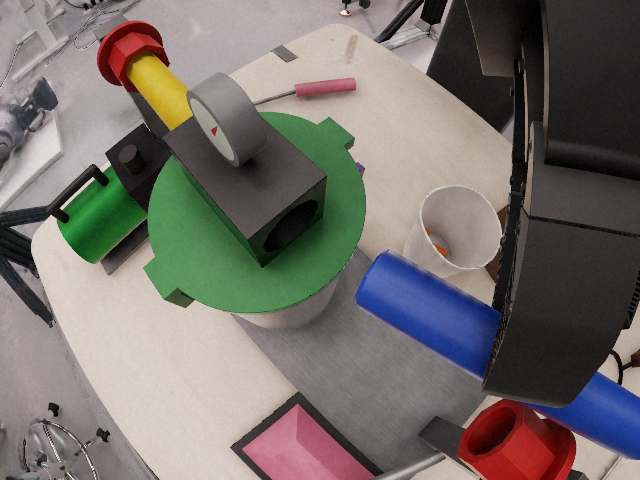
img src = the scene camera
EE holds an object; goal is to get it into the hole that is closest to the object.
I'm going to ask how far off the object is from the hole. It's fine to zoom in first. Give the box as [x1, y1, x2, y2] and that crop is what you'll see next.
[240, 70, 620, 450]
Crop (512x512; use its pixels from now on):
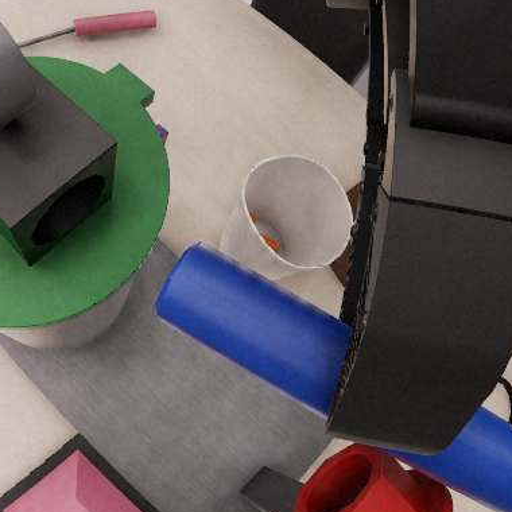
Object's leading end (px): [175, 278]
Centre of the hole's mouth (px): [69, 210]
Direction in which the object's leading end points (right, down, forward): [-0.81, -0.47, 0.36]
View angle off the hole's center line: 71°
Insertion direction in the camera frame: [-0.68, -0.69, 0.23]
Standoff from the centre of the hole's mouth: 37.1 mm
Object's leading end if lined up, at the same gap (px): [155, 299]
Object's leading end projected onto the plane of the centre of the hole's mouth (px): [81, 184]

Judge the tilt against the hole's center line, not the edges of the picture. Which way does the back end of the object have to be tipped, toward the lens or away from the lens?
Away from the lens

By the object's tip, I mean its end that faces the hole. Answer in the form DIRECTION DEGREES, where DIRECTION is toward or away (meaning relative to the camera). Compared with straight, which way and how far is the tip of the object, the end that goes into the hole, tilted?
away 8

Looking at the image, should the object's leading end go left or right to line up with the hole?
Left

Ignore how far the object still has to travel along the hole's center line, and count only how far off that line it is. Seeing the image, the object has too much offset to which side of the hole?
The right

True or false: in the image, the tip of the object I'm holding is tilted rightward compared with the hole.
False

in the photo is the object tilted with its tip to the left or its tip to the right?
left

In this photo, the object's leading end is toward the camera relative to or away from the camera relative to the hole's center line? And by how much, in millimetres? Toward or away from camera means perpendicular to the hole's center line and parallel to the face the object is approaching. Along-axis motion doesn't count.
Toward, 8.9 mm

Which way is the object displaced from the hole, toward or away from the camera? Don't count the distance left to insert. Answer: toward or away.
toward
